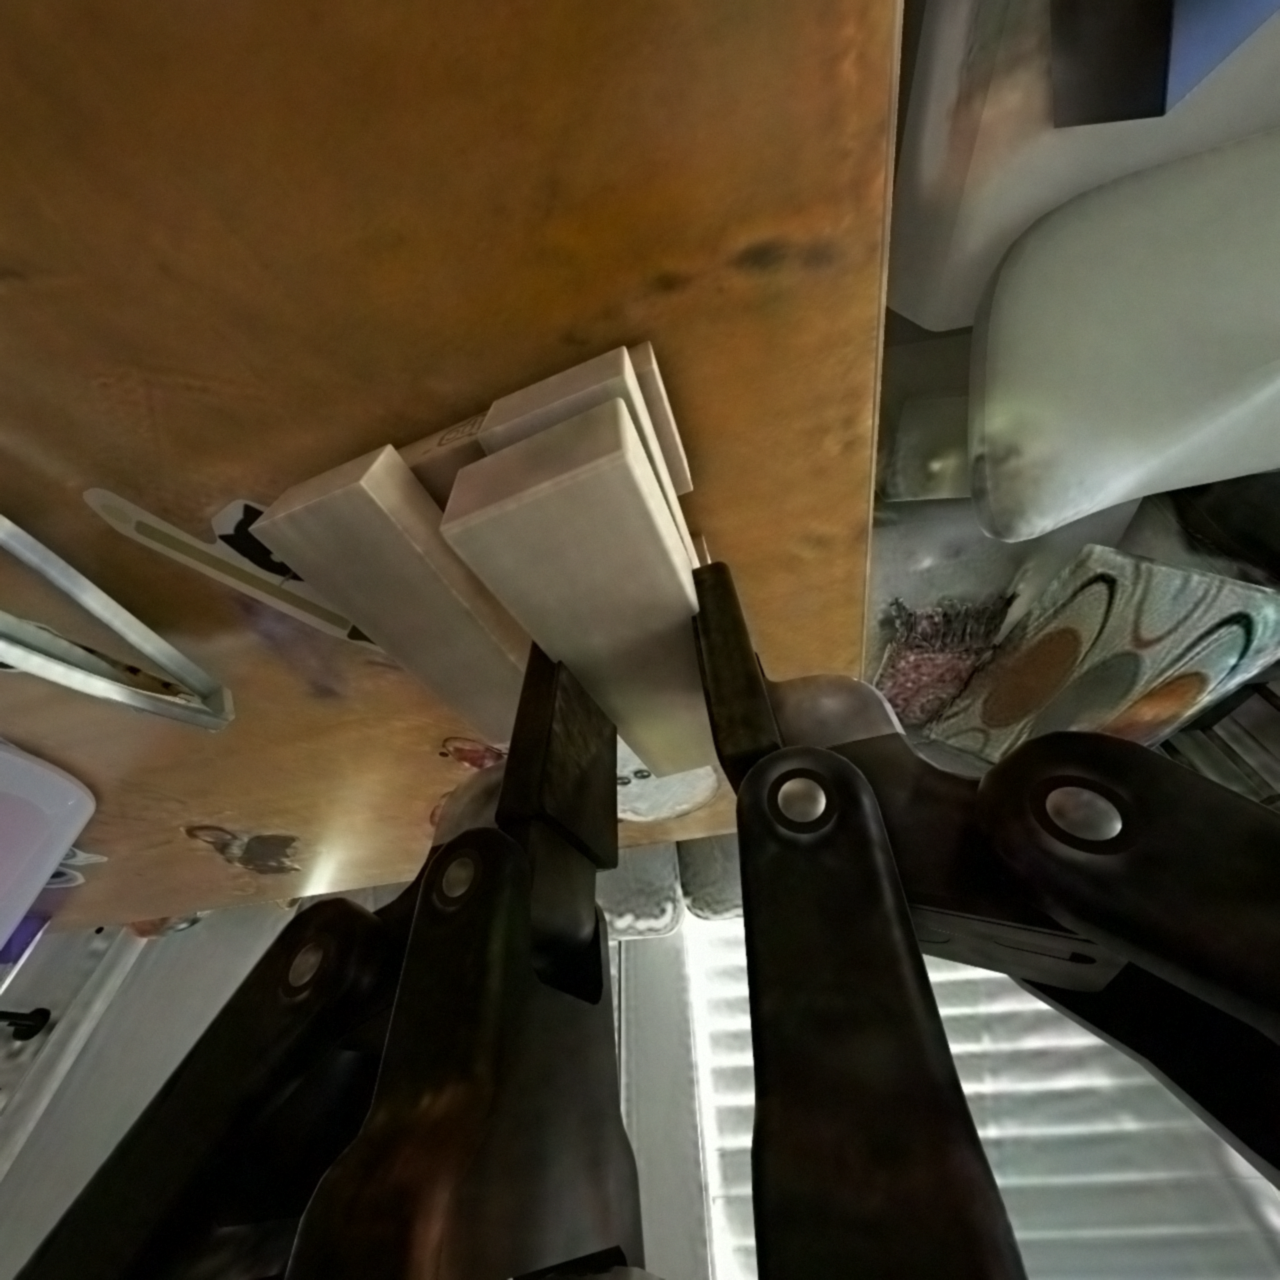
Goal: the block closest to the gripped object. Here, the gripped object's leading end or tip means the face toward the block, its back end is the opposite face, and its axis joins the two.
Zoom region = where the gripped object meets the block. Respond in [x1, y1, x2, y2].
[370, 200, 990, 820]
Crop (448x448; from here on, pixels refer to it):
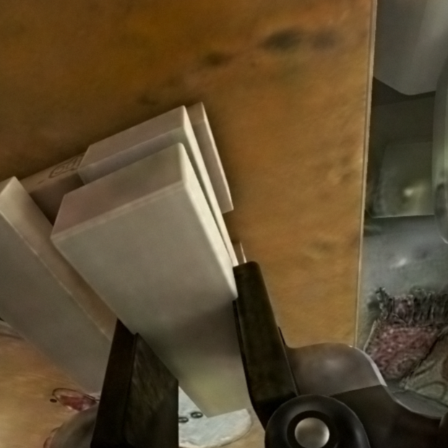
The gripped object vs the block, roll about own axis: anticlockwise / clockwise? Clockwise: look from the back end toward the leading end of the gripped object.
Anticlockwise
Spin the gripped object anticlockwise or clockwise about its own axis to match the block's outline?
Clockwise
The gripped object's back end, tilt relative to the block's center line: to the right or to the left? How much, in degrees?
Right, 3°
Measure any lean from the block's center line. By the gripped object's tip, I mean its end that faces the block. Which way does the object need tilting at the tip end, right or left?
Right
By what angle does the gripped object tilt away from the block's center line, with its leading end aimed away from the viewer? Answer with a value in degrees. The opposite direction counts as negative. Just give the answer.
-3
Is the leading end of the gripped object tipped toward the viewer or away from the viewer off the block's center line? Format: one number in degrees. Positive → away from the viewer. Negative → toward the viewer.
-3
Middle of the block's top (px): (192, 283)
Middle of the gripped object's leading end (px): (195, 299)
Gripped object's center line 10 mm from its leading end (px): (199, 329)
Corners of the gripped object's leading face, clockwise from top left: (62, 194), (181, 139), (272, 359), (202, 379)
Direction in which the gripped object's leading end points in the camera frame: [-0.08, -0.75, 0.66]
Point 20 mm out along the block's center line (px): (195, 338)
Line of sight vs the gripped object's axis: 46°
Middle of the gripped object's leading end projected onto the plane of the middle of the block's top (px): (194, 281)
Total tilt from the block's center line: 4°
